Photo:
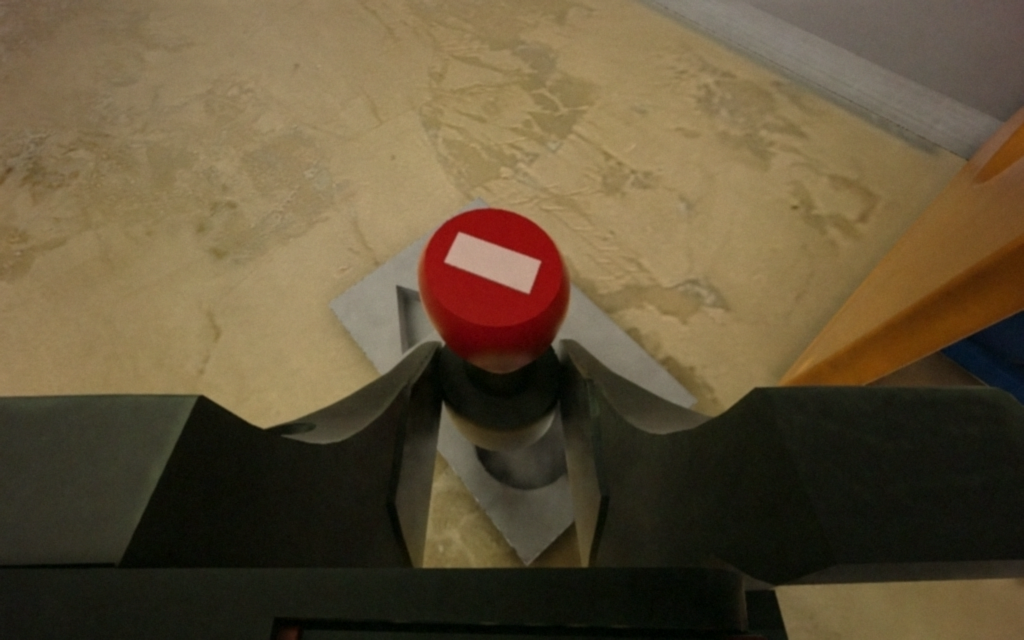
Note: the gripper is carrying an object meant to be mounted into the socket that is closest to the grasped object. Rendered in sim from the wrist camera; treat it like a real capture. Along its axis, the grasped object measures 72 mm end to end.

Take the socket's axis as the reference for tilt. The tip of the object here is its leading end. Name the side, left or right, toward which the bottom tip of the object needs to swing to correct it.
right

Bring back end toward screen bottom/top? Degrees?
Toward screen bottom, 5.9°

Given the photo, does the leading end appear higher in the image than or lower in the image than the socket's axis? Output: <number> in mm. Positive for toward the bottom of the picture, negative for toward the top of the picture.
-8.5

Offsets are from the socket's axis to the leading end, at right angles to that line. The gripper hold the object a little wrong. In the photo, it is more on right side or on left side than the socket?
Left side

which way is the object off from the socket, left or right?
left

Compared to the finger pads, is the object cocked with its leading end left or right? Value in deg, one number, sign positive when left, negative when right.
-1.2
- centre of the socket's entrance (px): (522, 432)
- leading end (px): (499, 395)
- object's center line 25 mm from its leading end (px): (496, 363)
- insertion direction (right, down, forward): [0.07, 0.42, 0.91]
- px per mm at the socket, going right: 2.7
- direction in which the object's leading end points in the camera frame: [0.02, 0.51, 0.86]
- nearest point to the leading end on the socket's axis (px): (519, 420)
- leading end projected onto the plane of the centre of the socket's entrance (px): (504, 409)
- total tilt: 6.6 degrees
